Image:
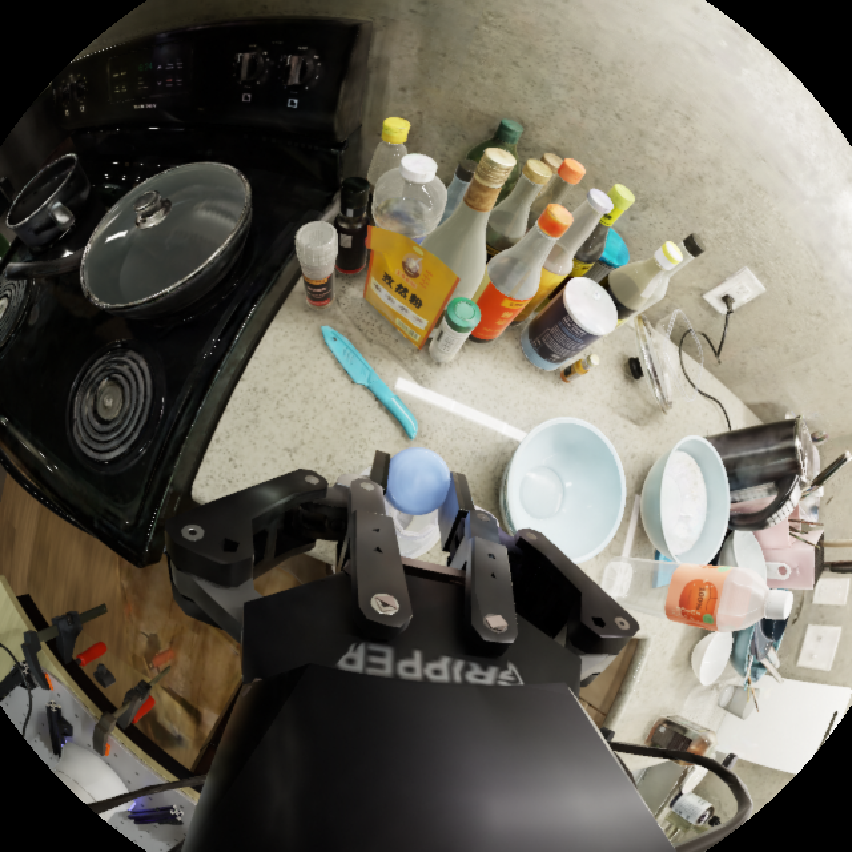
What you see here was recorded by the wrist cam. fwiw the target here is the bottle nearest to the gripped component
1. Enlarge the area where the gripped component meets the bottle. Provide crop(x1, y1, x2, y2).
crop(320, 390, 510, 580)
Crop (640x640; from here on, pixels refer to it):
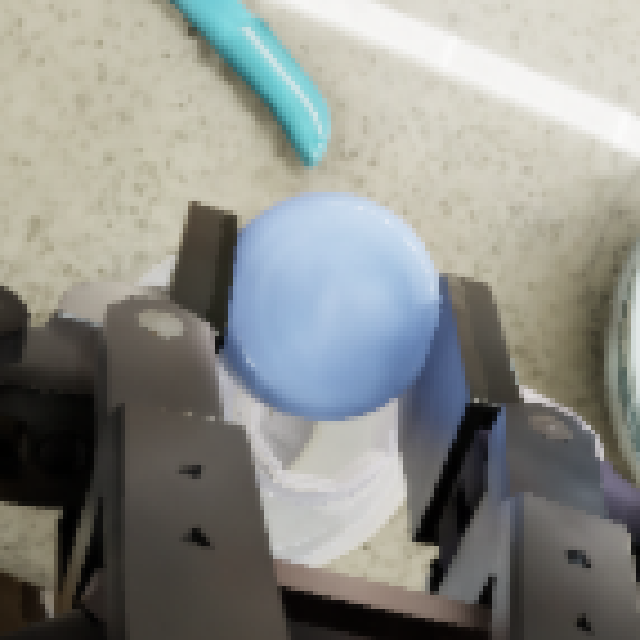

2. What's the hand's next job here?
Move the gripped component 6.0 mm right and 16.3 mm toward the bottom of the picture. Then guide it straight on.

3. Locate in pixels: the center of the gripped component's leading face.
[315, 309]

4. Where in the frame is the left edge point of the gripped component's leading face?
[205, 307]

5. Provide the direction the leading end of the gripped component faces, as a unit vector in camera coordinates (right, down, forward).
[-0.18, 0.19, 0.97]

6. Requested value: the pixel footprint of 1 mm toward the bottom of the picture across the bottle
6.0

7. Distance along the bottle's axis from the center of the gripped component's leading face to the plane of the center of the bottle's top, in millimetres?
Can't tell exactly from nearly end-on: about 19 to 40 mm. A look from the side would help.

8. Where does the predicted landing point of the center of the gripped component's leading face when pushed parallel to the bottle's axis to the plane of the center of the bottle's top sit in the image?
[292, 316]

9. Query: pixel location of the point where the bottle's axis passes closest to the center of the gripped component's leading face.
[356, 420]

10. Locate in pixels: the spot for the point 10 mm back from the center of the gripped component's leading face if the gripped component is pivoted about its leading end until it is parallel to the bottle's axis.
[328, 305]

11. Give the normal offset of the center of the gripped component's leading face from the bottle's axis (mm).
17.4
